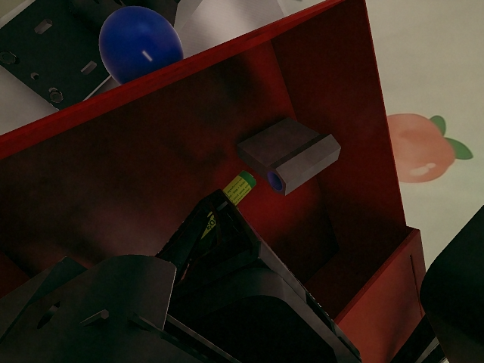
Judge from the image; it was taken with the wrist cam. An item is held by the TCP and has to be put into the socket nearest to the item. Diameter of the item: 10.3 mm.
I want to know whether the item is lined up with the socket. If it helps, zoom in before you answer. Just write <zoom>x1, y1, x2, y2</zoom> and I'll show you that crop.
<zoom>200, 120, 300, 220</zoom>
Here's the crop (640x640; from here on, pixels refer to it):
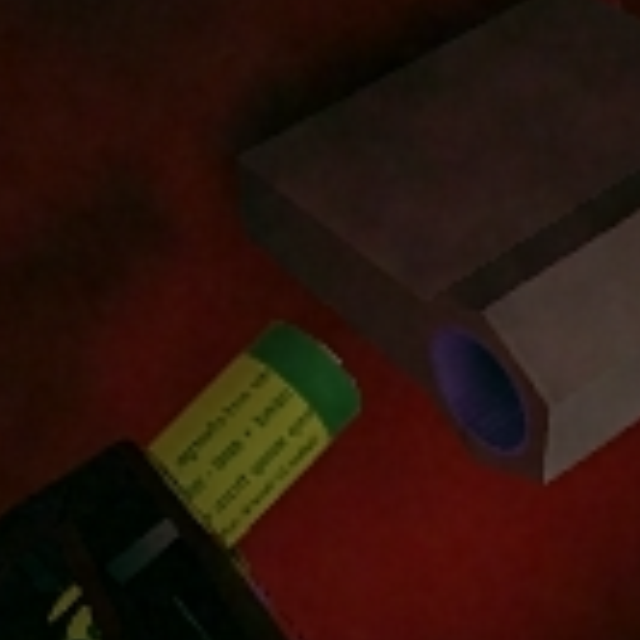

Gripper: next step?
Tilt the item's rear end 13.3° toward the top of the picture and 9.3° nearer to the camera, pivoting on its leading end. Shift the item 9.4 mm toward the bottom of the picture. Then slide it straight in.
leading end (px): (327,354)
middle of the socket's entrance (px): (478,391)
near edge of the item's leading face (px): (342,345)
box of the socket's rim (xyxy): [434, 332, 525, 449]
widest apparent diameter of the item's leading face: 122 px
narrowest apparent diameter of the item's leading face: 32 px
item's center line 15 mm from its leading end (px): (202,483)
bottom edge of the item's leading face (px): (371,398)
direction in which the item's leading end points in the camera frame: [0.68, -0.69, 0.22]
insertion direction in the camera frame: [0.79, -0.48, 0.37]

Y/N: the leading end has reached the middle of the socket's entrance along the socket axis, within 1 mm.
no
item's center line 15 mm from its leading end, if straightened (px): (181,444)
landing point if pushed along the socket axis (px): (418,299)
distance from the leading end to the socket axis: 9.4 mm
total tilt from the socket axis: 16.2°
